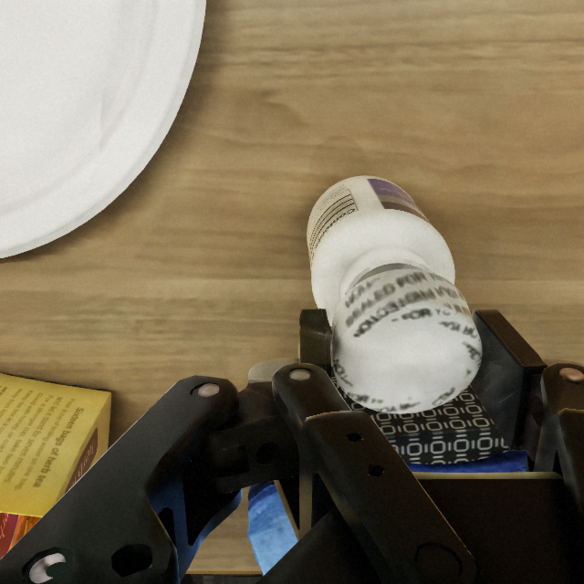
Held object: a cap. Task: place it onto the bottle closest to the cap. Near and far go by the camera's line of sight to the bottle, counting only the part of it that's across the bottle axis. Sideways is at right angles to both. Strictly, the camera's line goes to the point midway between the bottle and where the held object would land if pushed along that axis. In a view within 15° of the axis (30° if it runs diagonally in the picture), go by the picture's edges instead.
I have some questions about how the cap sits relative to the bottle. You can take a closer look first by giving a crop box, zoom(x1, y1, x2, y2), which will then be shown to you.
zoom(270, 210, 470, 410)
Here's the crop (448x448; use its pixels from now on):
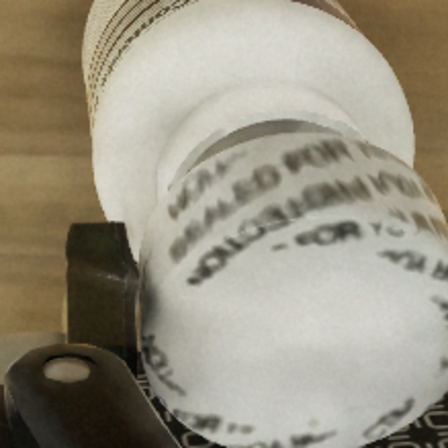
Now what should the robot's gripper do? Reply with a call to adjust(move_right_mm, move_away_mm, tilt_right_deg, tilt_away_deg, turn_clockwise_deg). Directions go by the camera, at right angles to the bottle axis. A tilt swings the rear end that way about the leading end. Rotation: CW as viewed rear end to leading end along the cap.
adjust(0.0, -0.3, 6, -15, 0)
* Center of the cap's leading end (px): (290, 250)
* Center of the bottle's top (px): (279, 221)
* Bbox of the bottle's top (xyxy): [160, 108, 398, 327]
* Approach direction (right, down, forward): [0.00, -0.38, 0.93]
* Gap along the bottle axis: 0.80 cm
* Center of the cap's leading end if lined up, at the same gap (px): (289, 247)
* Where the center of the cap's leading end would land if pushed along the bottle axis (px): (280, 224)
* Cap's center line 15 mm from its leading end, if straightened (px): (312, 306)
